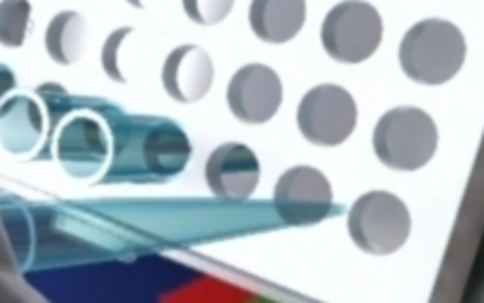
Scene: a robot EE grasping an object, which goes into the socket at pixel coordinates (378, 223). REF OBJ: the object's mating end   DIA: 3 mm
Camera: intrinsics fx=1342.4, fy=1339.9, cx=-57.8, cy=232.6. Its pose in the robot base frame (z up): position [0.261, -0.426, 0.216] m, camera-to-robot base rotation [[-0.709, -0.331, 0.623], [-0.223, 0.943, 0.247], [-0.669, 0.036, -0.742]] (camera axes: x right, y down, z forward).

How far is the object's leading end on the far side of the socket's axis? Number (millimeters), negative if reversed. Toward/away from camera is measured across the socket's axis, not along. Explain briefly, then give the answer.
Leading end at [343, 209], socket at [378, 223]
Gap along the axis ≈ 2.6 mm
Pushed straight in, it lands at [352, 208]
Its miss has a component of 25.5 px further from the camera
Scale that way ≈ 7.84 px/mm
Offset = 25.5 / 7.84 = 3.3 mm
=> 3.3

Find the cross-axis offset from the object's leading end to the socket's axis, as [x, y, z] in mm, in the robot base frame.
[-3.8, 0.6, 0.0]

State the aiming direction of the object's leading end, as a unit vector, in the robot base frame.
[-0.19, -0.10, -0.98]

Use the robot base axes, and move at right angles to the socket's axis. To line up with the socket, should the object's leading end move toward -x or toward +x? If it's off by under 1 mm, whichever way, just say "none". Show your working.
Move toward the bottom of the picture ≈ 2.0 mm, along [-0.38, 0.93, 0.00]
Move further from the camera ≈ -3.3 mm, along [0.93, 0.38, 0.00]
x: 2.0 × -0.38 + -3.3 × 0.93 = -3.8 mm
=> -x

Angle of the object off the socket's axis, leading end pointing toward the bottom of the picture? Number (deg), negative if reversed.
-1

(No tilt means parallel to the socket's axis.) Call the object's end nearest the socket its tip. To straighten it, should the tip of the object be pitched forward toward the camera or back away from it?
The tip should be pitched back away from the camera.
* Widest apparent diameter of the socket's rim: 65 px
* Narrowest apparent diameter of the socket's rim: 62 px
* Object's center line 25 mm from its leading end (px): [198, 221]
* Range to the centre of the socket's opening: 17.1 cm
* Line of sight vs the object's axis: 38°
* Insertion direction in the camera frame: [0.67, -0.04, 0.74]
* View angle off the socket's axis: 24°
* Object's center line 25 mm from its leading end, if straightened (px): [238, 214]
